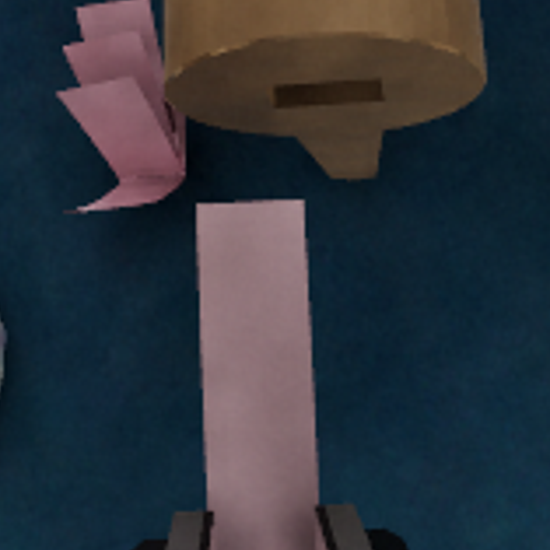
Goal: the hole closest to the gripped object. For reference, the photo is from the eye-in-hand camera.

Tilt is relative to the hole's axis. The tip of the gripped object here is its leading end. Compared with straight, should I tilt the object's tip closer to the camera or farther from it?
Closer to the camera.
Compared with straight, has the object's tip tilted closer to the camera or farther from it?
Farther from the camera.
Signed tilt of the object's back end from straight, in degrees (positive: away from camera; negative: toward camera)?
-4°
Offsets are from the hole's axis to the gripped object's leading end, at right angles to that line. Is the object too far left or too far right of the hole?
left
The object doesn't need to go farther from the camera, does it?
Yes, it does.
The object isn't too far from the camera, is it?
No, it isn't.
